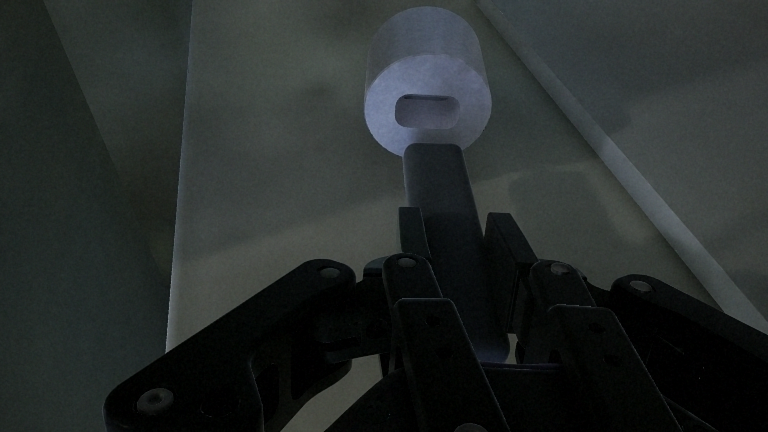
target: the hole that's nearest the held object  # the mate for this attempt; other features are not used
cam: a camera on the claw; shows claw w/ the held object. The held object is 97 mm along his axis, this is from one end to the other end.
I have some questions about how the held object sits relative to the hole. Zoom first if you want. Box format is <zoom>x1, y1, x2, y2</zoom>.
<zoom>210, 0, 560, 350</zoom>
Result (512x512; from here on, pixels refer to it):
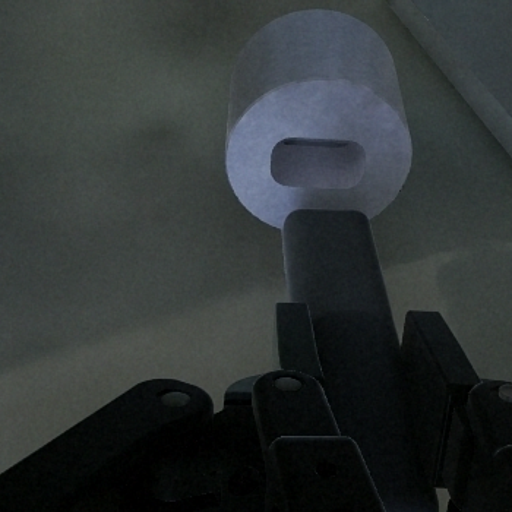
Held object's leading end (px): (324, 222)
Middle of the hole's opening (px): (317, 164)
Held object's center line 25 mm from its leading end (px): (334, 282)
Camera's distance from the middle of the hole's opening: 21.5 cm
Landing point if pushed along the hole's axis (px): (322, 198)
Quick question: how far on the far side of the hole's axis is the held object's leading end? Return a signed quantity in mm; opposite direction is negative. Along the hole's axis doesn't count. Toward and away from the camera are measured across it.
12
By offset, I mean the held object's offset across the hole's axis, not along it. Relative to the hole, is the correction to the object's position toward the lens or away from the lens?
Toward the lens
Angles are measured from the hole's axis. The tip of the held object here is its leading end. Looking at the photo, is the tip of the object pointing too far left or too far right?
It's pointing too far left.
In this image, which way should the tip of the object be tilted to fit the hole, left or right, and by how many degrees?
Right, 4 degrees
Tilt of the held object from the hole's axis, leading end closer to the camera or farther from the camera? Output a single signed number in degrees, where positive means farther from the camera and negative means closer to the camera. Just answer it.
1
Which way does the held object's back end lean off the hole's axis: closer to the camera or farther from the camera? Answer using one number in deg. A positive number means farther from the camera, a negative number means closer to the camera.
-1
